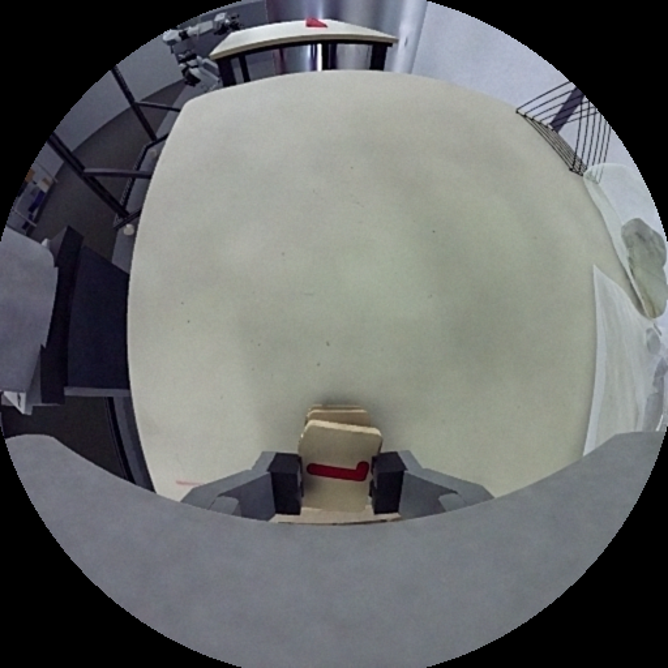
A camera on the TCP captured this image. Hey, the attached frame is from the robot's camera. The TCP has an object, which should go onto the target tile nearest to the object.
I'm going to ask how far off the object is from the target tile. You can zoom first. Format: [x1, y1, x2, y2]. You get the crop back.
[270, 400, 420, 550]
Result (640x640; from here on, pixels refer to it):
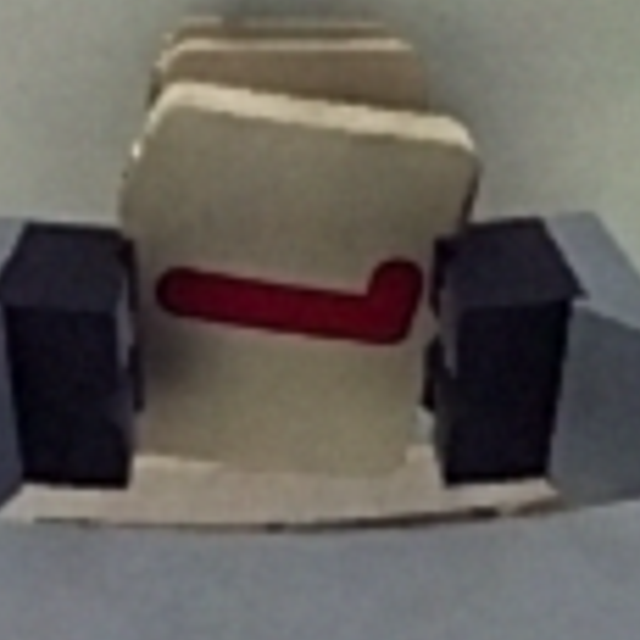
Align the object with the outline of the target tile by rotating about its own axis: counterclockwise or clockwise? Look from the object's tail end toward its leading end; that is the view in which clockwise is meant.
Counterclockwise
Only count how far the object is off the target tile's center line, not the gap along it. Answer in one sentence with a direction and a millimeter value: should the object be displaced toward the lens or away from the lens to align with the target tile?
It should be displaced 1.6 mm toward the lens.
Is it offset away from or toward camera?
Away
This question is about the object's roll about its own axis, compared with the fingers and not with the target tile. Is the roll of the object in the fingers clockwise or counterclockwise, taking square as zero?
Clockwise
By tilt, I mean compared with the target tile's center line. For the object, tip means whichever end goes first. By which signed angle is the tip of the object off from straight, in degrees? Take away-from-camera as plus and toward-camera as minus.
-10°
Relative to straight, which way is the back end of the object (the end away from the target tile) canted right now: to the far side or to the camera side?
Far side
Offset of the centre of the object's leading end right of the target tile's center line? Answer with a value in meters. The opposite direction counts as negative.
-0.0017
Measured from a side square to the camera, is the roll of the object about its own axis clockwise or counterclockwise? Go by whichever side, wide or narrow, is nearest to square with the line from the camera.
Clockwise
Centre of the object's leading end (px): (274, 280)
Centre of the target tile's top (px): (287, 219)
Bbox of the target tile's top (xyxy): [146, 46, 430, 375]
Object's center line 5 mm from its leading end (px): (275, 309)
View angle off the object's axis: 30°
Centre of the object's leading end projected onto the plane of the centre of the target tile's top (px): (271, 234)
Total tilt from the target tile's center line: 10°
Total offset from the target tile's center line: 0.0023 m
